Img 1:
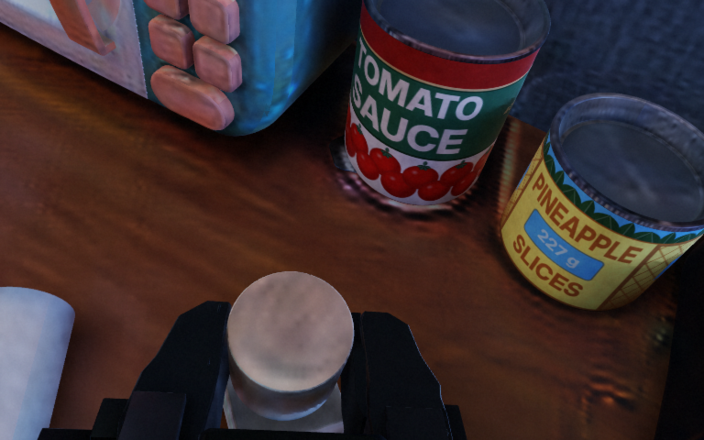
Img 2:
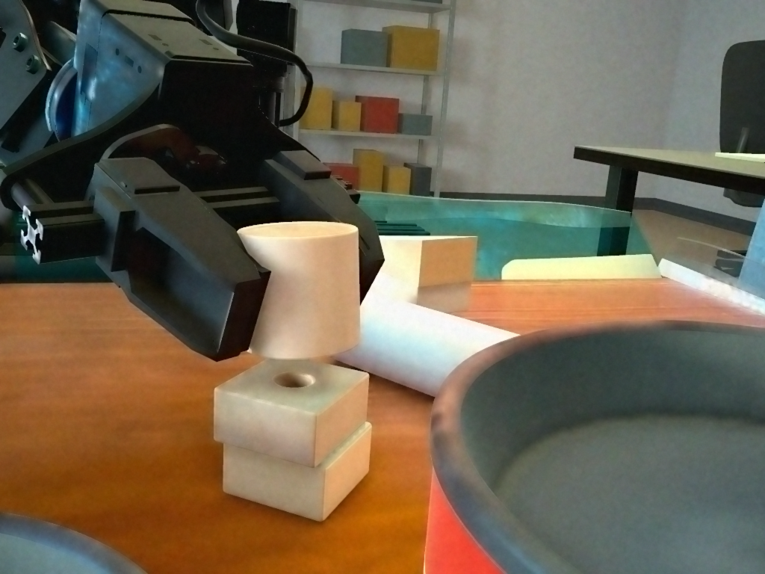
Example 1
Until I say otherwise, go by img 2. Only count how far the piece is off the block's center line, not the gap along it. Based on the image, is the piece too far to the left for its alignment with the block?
No
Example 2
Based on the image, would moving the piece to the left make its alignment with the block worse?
No
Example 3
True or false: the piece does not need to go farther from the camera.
False
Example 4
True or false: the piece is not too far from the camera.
True
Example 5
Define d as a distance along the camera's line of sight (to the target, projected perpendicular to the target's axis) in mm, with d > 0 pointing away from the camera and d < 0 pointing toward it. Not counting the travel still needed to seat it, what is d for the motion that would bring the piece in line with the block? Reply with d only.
1.5
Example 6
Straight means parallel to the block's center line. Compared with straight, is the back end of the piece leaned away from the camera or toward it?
Away from the camera
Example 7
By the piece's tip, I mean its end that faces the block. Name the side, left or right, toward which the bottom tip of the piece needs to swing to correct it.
left
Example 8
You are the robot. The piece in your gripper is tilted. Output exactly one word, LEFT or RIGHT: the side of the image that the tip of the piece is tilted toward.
RIGHT
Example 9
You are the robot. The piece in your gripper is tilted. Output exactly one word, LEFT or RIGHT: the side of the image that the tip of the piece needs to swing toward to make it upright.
LEFT
